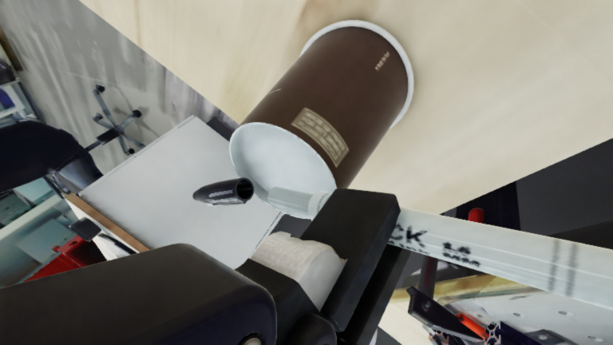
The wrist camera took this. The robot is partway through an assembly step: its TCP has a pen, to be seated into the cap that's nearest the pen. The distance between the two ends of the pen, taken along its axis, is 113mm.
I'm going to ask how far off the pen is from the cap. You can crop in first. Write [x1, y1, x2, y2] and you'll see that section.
[220, 130, 350, 260]
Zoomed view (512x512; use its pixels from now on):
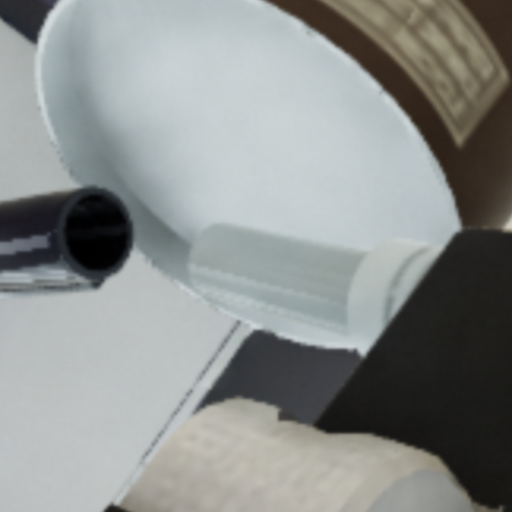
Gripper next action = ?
Tilt the pen's back end 12° up in the image and 6° away from the camera, pivoting on its leading end. Shift the pen 5.1 mm up in the image and 2.5 mm away from the camera. Then guide it straight in.
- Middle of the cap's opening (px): (97, 232)
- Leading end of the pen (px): (219, 259)
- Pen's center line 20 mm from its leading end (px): (342, 290)
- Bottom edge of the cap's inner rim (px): (101, 271)
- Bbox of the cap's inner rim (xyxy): [64, 194, 127, 270]
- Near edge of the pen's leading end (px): (187, 263)
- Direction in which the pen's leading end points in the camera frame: [-0.71, -0.09, 0.70]
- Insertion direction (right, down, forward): [-0.76, 0.13, 0.63]
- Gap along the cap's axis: 25.5 mm
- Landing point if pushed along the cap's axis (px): (85, 272)
